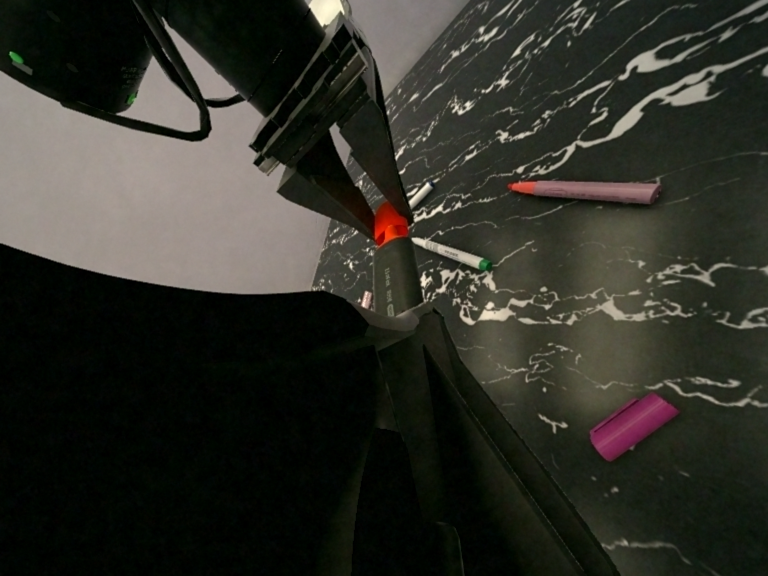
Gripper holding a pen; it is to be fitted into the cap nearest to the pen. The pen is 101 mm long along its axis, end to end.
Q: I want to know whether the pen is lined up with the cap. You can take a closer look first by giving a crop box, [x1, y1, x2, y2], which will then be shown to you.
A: [350, 170, 450, 270]
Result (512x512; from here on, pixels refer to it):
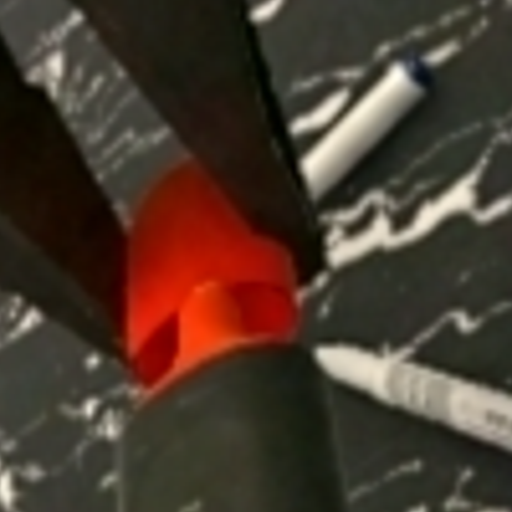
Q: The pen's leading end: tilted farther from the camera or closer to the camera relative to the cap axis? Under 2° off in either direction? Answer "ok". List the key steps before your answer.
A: If it were straight, the pen would be seen about 41° from end-on
It's seen about 34° from end-on
Its tail end leans 41 - 34 = 7° closer to the camera, so its leading end points farther from the camera
So: Farther
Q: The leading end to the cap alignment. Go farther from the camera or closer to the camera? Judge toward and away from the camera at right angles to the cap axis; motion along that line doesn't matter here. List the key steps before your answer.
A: Leading end at [206, 285], cap at [213, 343]
Gap along the axis ≈ 1.2 mm
Pushed straight in, it lands at [205, 279]
Its miss has a component of 64.2 px closer to the camera
Scale that way ≈ 5.52 px/mm
Offset = 64.2 / 5.52 = 11.6 mm
So: Farther
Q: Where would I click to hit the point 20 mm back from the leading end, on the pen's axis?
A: [215, 379]
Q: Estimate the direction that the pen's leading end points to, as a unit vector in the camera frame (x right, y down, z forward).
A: [-0.04, -0.75, 0.66]
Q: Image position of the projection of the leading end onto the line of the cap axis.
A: [213, 349]
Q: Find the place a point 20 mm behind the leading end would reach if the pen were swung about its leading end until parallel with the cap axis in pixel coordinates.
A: [217, 395]
